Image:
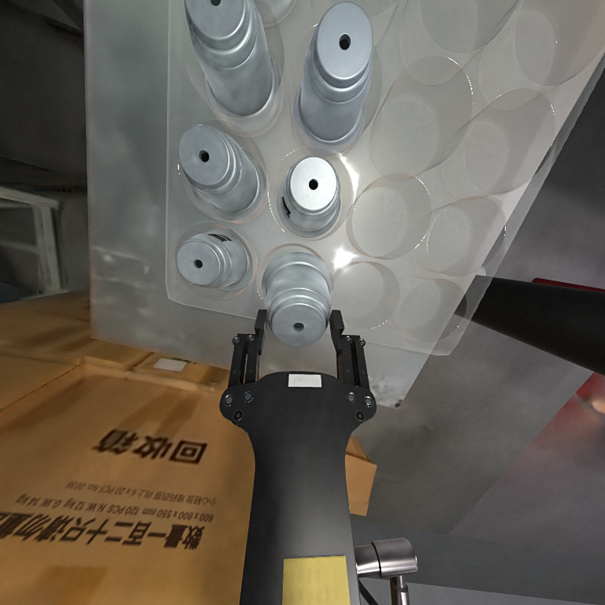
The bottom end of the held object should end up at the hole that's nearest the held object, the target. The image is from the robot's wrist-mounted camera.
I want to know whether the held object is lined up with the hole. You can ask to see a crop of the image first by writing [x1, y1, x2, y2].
[230, 190, 370, 330]
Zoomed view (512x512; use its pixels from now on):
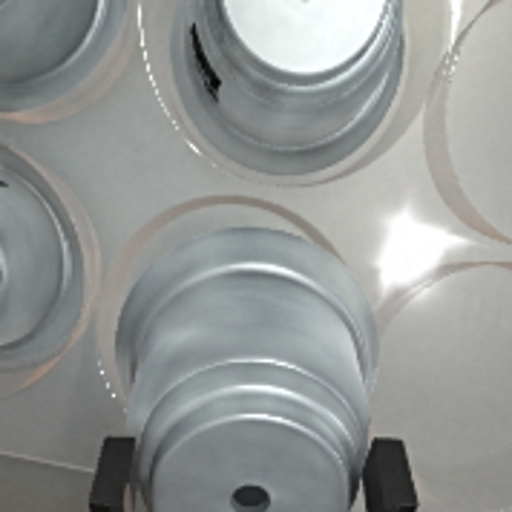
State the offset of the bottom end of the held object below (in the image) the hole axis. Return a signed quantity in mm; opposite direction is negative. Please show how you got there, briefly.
Leading end at [248, 357], hole at [229, 335]
Gap along the axis ≈ 19.2 mm
Pushed straight in, it lands at [248, 347]
Its miss has a component of 12.2 px toward the bottom of the picture
Scale that way ≈ 2.61 px/mm
Offset = 12.2 / 2.61 = 4.7 mm
Answer: 4.7
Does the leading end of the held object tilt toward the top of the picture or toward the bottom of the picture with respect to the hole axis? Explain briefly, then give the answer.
Leading end at [248, 357]
50 mm back along its center line: [249, 431]
If it were straight, that would be at [248, 394]
The difference has a component of 38.6 px toward the bottom of the picture
At about 3.4 px/mm, that's 38.6 / 3.4 = 11.4 mm
Its back end leans asin(11.4 / 50) = 13° that way, so its leading end points toward the top of the picture
Answer: up
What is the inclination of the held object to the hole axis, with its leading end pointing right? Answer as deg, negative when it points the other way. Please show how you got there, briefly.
Leading end at [248, 357]
50 mm back along its center line: [249, 431]
If it were straight, that would be at [248, 394]
The difference has a component of 0.9 px right
At about 3.55 px/mm, that's 0.9 / 3.55 = 0.3 mm
Its back end leans asin(0.3 / 50) = 0° that way
Answer: 0
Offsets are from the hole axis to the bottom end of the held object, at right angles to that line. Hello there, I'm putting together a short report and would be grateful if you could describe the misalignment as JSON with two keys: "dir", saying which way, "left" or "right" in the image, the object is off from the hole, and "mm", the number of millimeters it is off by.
{"dir": "right", "mm": 7.0}
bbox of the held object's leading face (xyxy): [116, 226, 378, 464]
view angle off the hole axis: 10°
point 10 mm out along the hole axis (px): [228, 339]
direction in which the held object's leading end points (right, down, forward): [-0.03, -0.50, 0.87]
